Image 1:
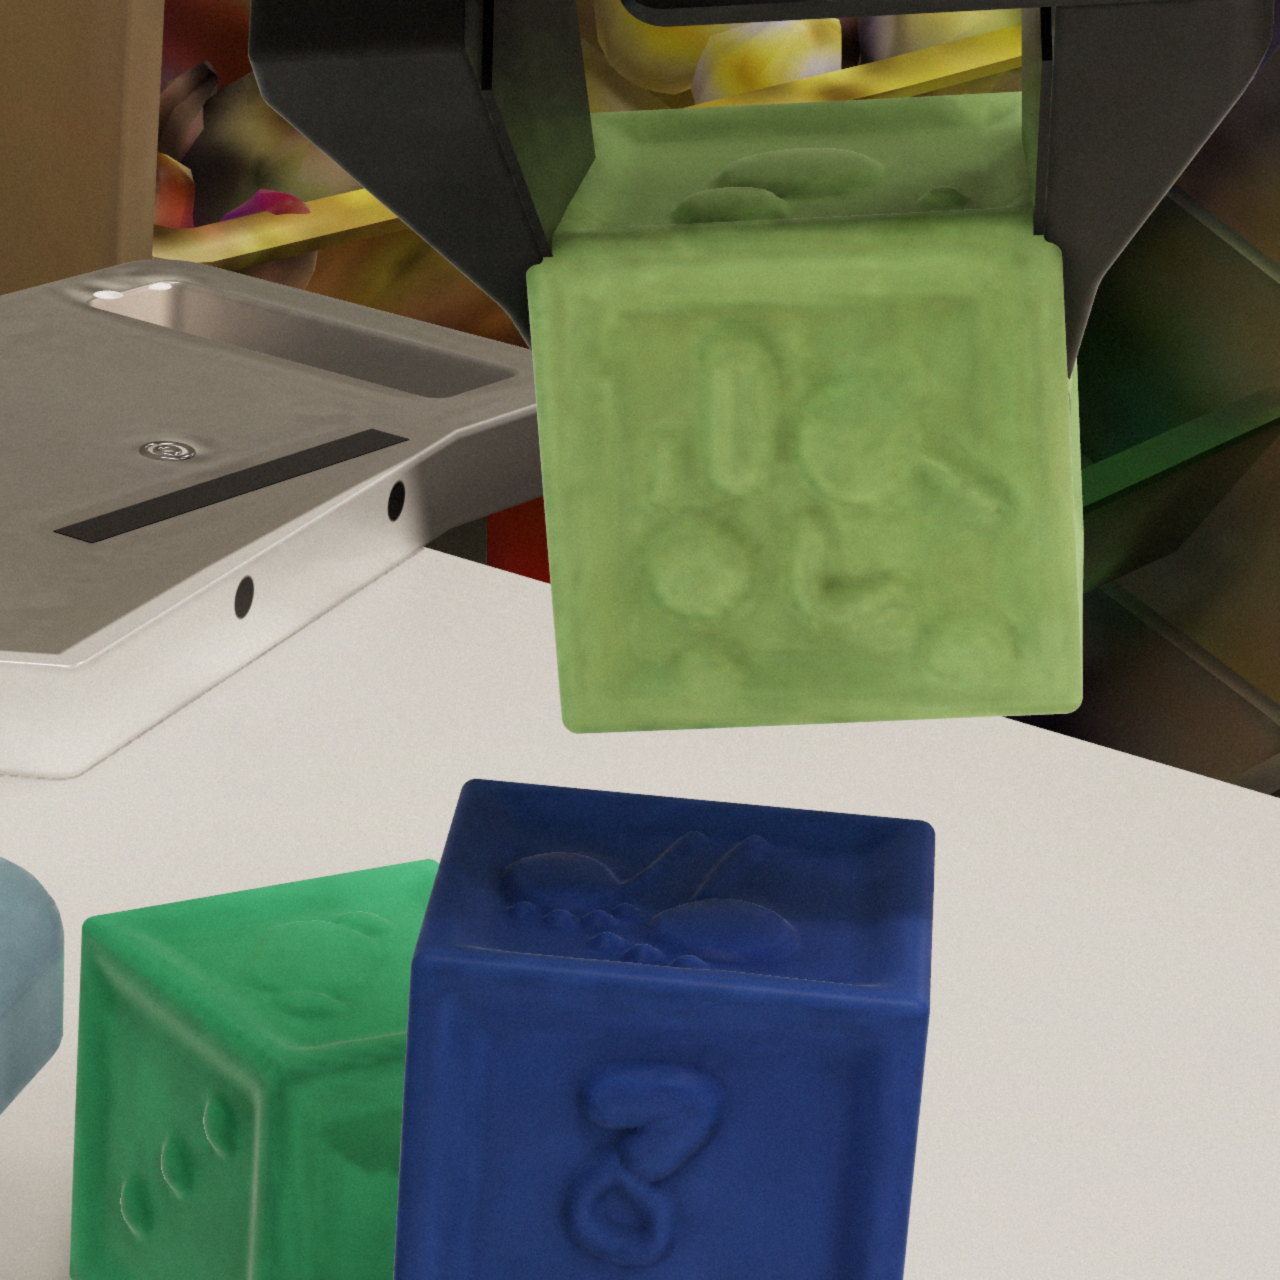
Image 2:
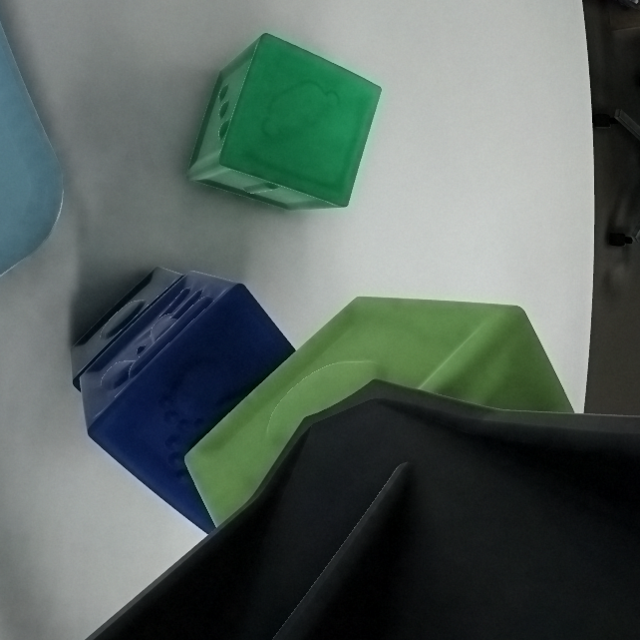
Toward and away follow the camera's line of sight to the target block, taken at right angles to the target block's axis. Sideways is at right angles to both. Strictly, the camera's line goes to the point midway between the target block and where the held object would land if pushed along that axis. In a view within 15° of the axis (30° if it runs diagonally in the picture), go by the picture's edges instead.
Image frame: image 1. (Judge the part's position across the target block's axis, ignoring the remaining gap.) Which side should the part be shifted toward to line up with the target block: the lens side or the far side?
the lens side

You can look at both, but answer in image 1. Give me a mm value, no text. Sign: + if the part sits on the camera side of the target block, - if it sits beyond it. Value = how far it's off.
-14

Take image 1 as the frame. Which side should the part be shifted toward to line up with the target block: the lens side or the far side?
the lens side

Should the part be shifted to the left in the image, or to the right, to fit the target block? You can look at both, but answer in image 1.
It should be shifted to the left.

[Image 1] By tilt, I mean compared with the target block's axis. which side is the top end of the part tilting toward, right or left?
left
